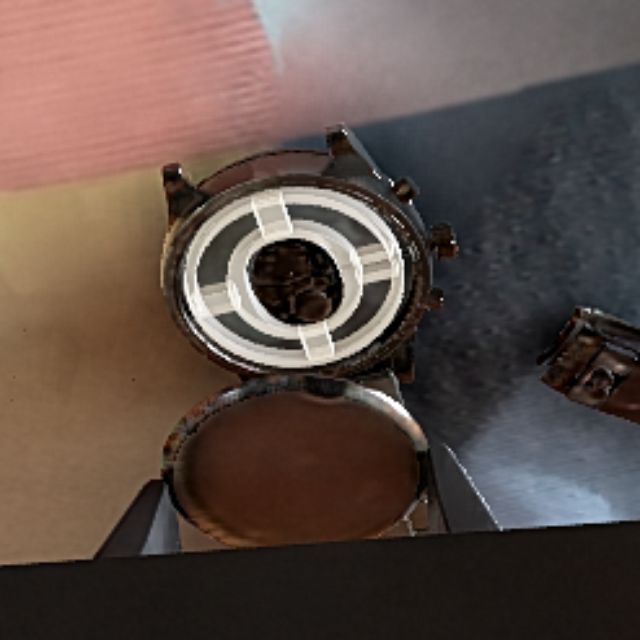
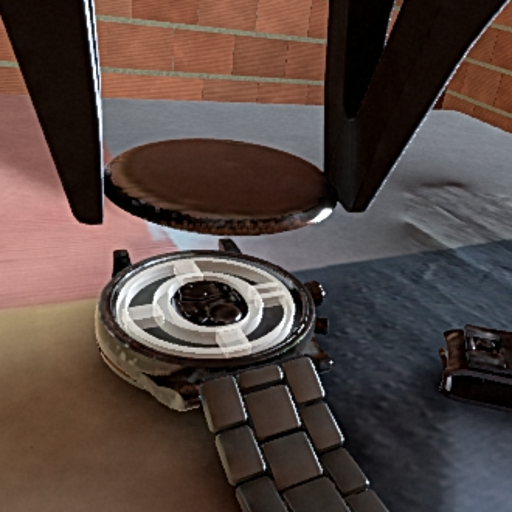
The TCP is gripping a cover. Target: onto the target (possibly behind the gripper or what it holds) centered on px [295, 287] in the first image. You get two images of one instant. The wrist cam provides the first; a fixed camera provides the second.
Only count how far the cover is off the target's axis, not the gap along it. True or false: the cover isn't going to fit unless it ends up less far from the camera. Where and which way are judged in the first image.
True
